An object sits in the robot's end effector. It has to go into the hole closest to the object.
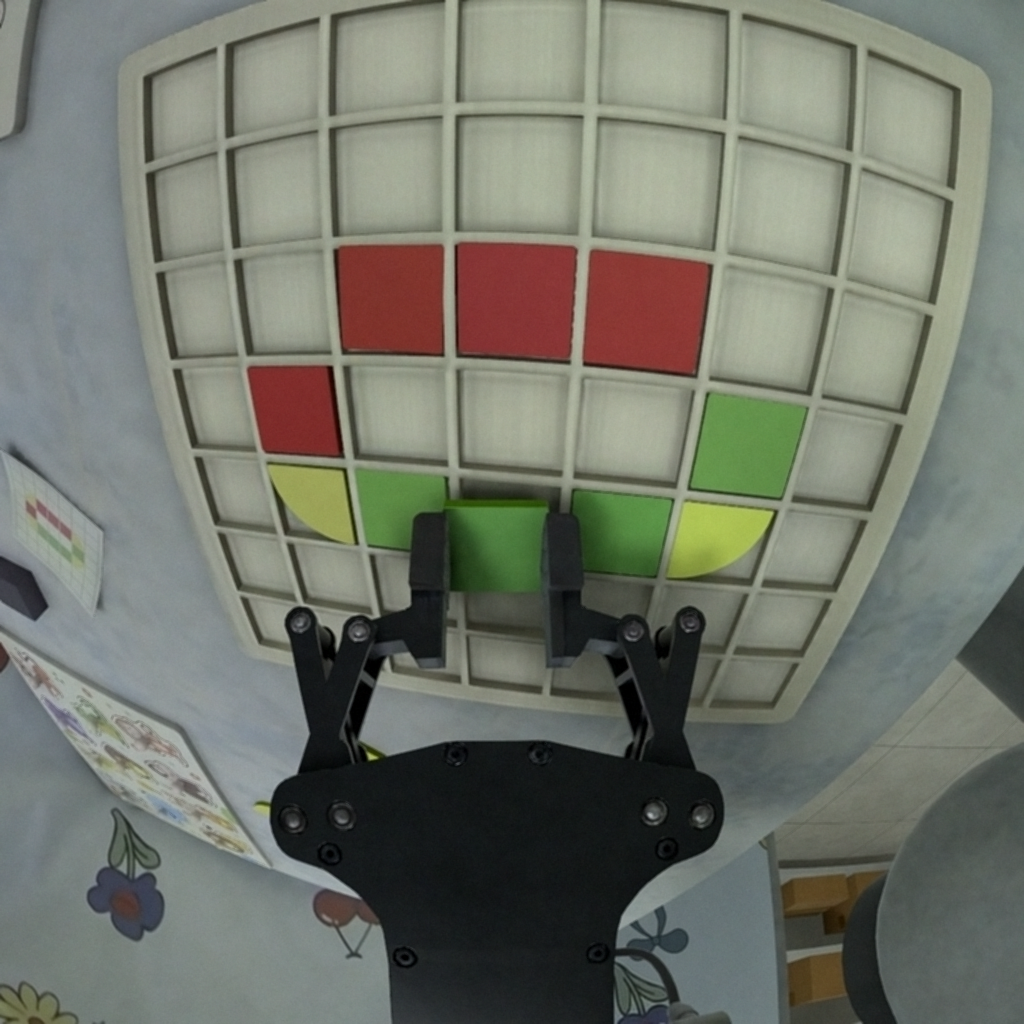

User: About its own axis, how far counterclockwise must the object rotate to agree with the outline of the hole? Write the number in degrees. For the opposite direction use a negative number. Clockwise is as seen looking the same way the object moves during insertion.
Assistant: 0
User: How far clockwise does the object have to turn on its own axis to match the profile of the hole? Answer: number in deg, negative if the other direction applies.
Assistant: 0
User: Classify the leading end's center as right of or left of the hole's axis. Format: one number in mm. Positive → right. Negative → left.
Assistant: -2.2
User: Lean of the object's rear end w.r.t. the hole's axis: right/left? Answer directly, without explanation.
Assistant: Right
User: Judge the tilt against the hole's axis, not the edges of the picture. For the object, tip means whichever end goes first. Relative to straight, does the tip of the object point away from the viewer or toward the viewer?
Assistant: away
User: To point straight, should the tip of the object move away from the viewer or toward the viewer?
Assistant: toward
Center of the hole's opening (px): (508, 525)
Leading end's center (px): (495, 543)
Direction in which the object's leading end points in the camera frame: [-0.04, -0.51, 0.86]
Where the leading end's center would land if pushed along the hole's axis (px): (500, 523)
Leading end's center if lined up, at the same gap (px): (503, 545)
